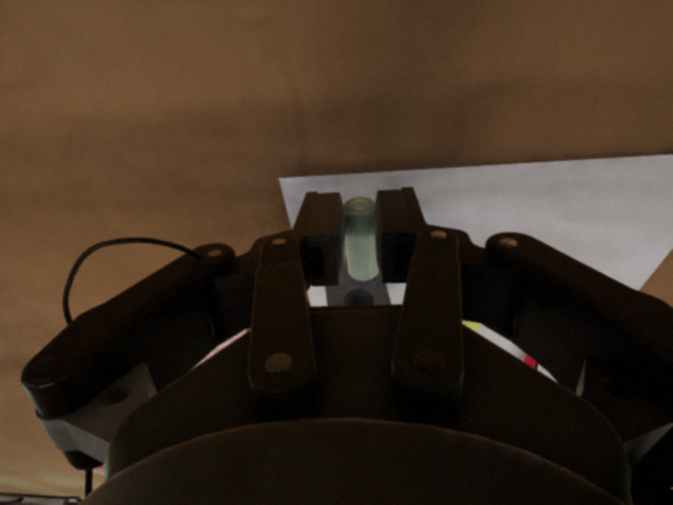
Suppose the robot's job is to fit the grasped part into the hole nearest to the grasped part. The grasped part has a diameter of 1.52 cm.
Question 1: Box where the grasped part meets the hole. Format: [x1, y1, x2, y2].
[290, 170, 450, 330]
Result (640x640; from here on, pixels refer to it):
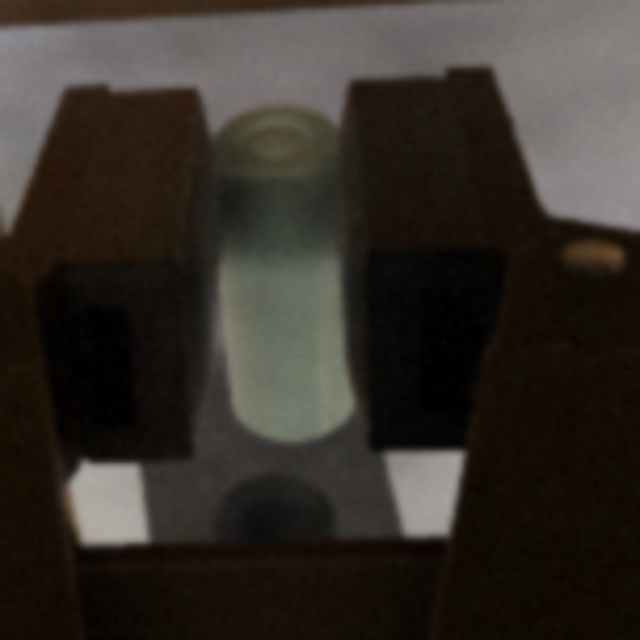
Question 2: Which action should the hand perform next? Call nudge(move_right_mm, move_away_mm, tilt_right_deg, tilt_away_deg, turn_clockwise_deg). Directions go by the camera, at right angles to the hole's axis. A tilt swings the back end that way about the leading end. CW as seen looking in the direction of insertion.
nudge(-3.7, -0.2, 0, -7, 0)
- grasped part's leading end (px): (293, 398)
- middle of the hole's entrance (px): (274, 523)
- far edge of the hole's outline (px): (270, 473)
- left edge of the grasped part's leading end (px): (232, 403)
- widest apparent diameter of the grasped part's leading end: 124 px
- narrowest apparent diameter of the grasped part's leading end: 86 px
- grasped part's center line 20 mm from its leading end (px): (285, 274)
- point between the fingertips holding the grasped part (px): (278, 166)
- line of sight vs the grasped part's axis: 46°
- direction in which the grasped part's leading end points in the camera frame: [0.09, 0.74, 0.66]
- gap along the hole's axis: 26.3 mm
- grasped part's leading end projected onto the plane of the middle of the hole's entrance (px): (301, 520)
